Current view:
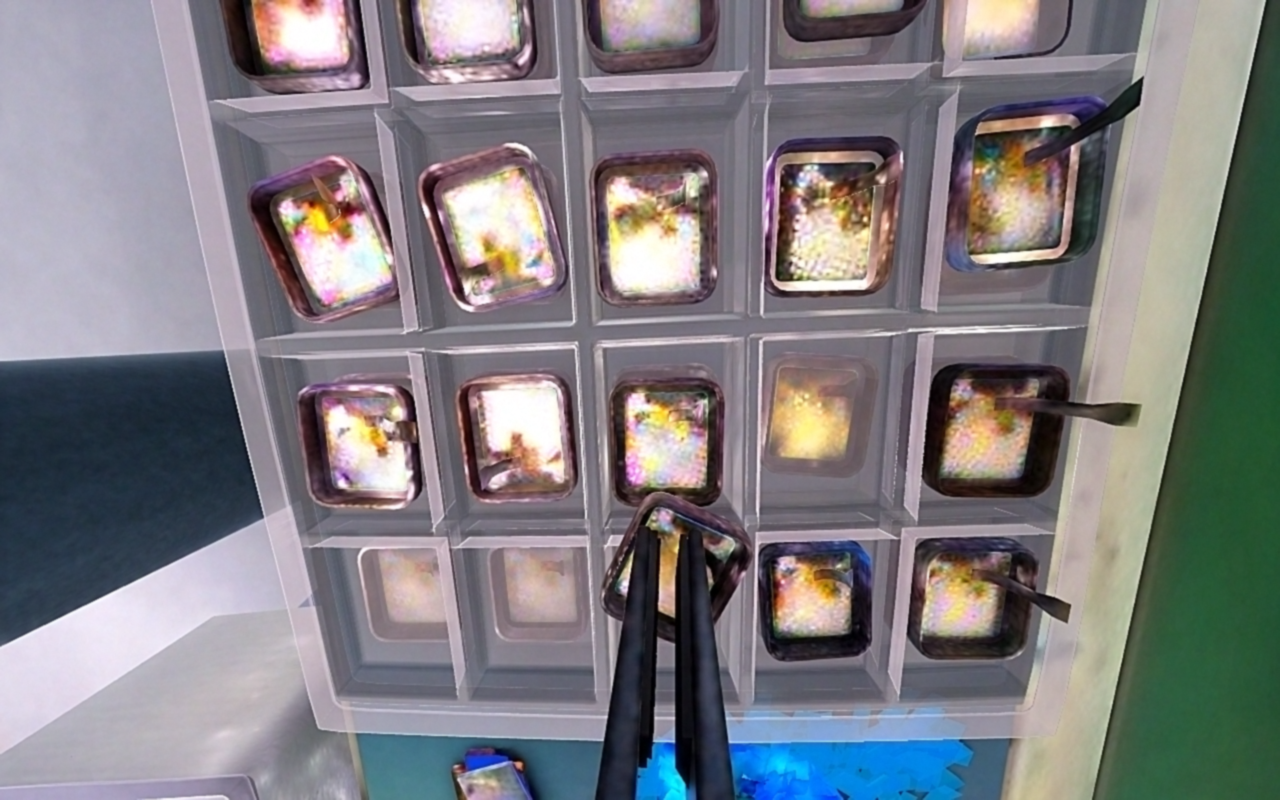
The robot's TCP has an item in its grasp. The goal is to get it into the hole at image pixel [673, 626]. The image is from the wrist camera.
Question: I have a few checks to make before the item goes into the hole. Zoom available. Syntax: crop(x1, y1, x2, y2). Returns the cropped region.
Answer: crop(390, 280, 880, 770)
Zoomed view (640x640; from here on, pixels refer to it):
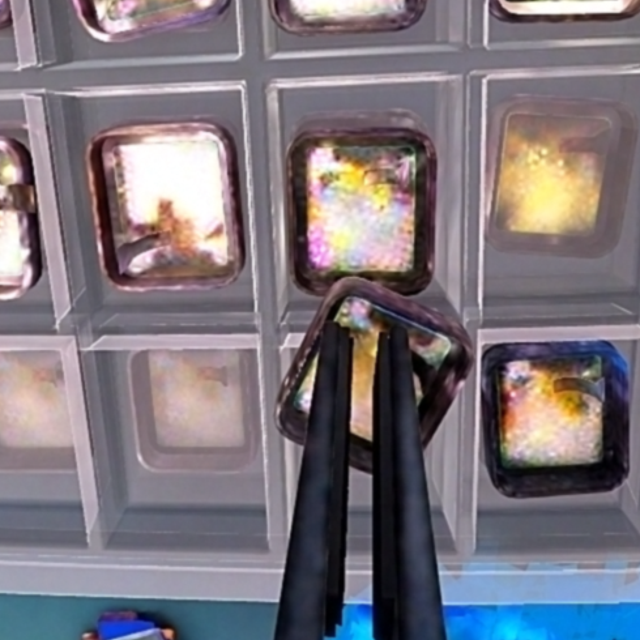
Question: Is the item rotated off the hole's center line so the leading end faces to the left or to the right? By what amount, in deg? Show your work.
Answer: Leading end at (370,367)
10 mm back along its center line: (371,392)
If it were straight, that would be at (372,391)
The difference has a component of 0.9 px to the left
At about 4.06 px/mm, that's 0.9 / 4.06 = 0.2 mm
Its tail end leans asin(0.2 / 10) = 1° that way, so its leading end points to the right
Answer: right, 1°
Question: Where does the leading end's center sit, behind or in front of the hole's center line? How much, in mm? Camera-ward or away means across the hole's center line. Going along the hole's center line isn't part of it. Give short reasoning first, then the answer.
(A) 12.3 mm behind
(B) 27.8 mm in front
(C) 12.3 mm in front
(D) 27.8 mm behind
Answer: Leading end at (370,367), hole at (370,453)
Gap along the axis ≈ 2.4 mm
Pushed straight in, it lands at (370,362)
Its miss has a component of 90.5 px toward the viewer
Scale that way ≈ 3.25 px/mm
Offset = 90.5 / 3.25 = 27.8 mm
Answer: B
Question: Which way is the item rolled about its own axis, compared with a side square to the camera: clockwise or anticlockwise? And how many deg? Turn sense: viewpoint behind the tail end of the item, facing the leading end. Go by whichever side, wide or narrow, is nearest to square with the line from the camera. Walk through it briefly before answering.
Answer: Across its leading end, its midline runs from (303,338) to (436,397)
Square to the camera, that would run from (297,368) to (444,366)
So it's rolled about 27° clockwise
Answer: clockwise, 27°
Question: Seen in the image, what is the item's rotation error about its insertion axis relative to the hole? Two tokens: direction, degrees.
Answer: clockwise 26
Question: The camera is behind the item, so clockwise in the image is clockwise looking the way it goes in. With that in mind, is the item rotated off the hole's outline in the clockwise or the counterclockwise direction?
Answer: It's rotated off in the clockwise direction.
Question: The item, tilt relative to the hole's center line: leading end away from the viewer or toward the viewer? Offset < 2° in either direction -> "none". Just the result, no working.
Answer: none
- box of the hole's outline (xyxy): [277, 344, 463, 554]
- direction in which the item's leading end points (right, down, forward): [0.06, -0.19, 0.98]
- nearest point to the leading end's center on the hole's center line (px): (371,459)
